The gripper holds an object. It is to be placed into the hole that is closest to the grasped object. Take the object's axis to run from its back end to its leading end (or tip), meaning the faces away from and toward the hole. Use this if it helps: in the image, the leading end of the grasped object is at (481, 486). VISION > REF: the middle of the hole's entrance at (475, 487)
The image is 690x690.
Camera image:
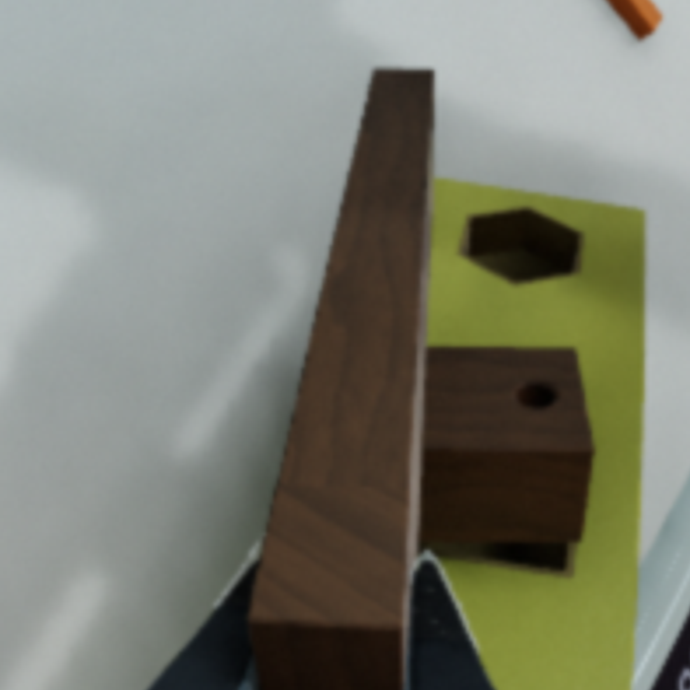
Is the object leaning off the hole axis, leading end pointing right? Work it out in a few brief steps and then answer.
Leading end at (481, 486)
50 mm back along its center line: (493, 226)
If it were straight, that would be at (516, 252)
The difference has a component of 27.0 px left
At about 7.0 px/mm, that's 27.0 / 7.0 = 3.9 mm
Its back end leans asin(3.9 / 50) = 4° that way, so its leading end points right
=> yes
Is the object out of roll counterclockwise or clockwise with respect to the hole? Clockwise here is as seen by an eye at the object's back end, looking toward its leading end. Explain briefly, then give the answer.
Across its leading end, its midline runs from (388, 485) to (574, 486)
Matched to the hole, that would run from (390, 475) to (574, 496)
So it's rolled about 9° counterclockwise
=> counterclockwise
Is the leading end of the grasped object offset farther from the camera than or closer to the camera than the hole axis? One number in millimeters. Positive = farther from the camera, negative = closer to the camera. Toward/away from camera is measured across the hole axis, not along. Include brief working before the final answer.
Leading end at (481, 486), hole at (475, 487)
Gap along the axis ≈ 5.8 mm
Pushed straight in, it lands at (478, 507)
Its miss has a component of 19.7 px closer to the camera
Scale that way ≈ 4.25 px/mm
Offset = 19.7 / 4.25 = 4.6 mm
=> -4.6
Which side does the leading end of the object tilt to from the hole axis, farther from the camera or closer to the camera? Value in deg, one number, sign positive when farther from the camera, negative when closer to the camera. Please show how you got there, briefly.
If it were straight, the object would be seen about 41° from end-on
It's seen about 49° from end-on
Its back end leans 49 - 41 = 8° farther from the camera, so its leading end points closer to the camera
=> -8
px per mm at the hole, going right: 5.6
